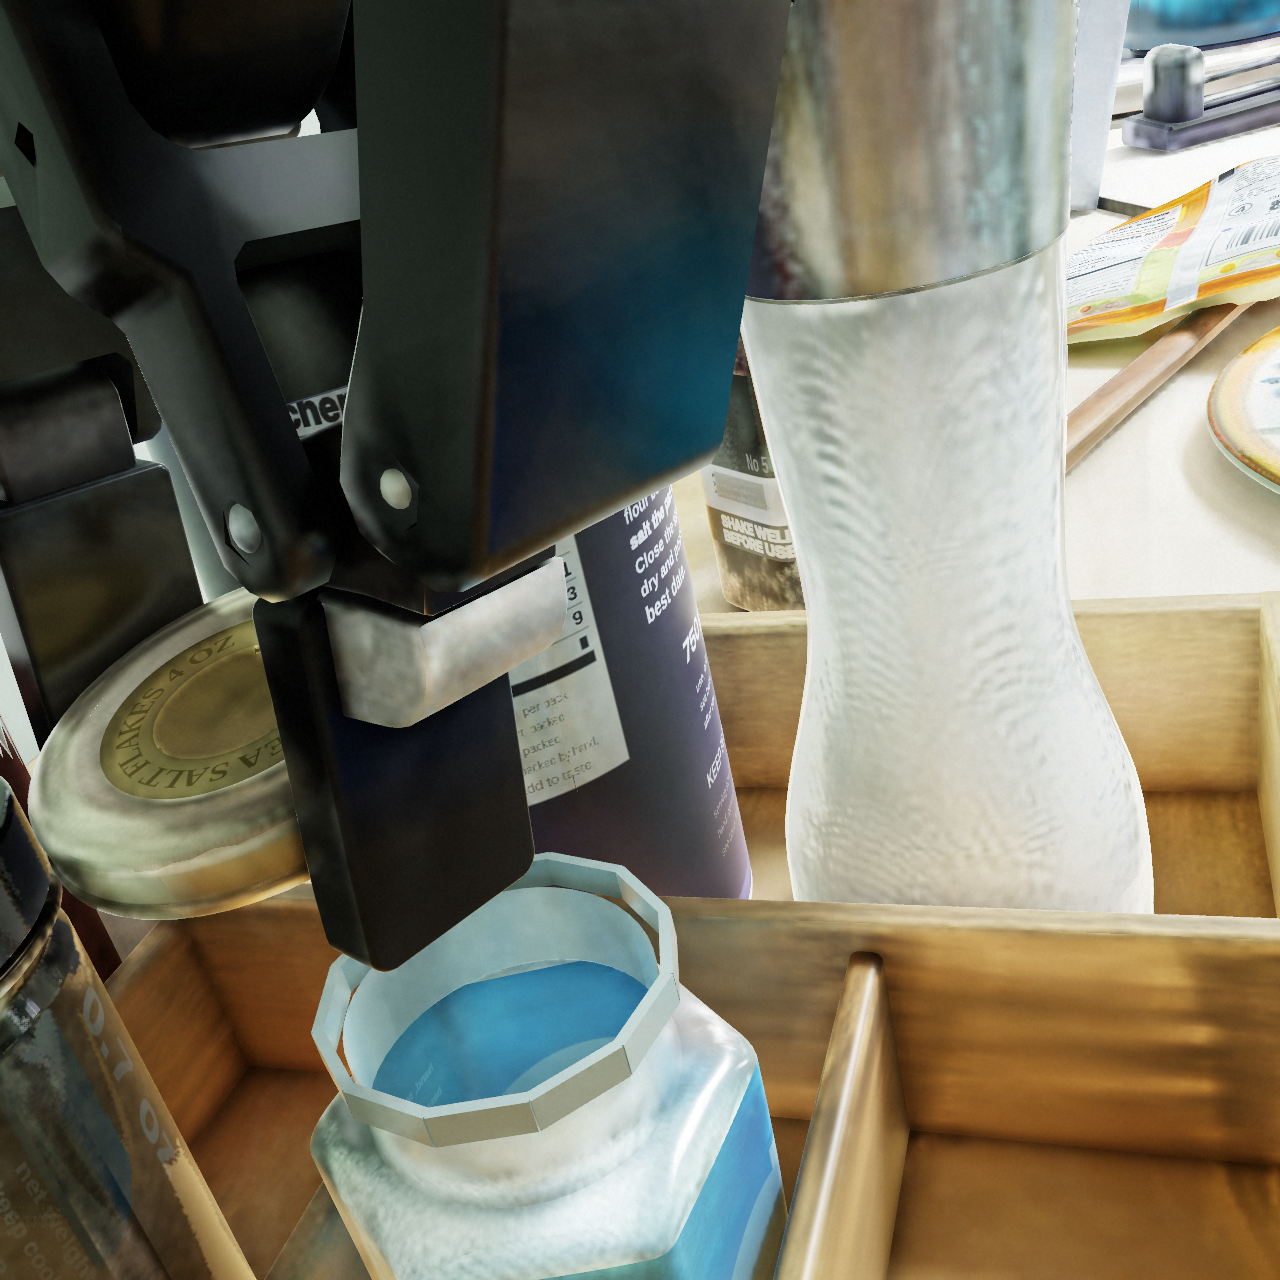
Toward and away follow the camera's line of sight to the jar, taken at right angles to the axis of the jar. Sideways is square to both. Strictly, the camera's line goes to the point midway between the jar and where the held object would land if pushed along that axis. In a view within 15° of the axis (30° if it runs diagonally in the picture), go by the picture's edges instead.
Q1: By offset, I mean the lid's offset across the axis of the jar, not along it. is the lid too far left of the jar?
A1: yes

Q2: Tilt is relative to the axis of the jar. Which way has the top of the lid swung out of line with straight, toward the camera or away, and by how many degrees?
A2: Toward the camera, 6°

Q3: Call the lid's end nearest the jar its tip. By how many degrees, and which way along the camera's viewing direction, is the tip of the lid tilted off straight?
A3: 6° away from the camera

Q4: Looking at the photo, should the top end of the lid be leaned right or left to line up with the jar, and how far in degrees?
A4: Right, 7°

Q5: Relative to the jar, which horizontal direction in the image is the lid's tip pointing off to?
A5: Right

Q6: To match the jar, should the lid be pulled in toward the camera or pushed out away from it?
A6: Pulled in

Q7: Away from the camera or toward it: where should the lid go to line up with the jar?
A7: Toward it
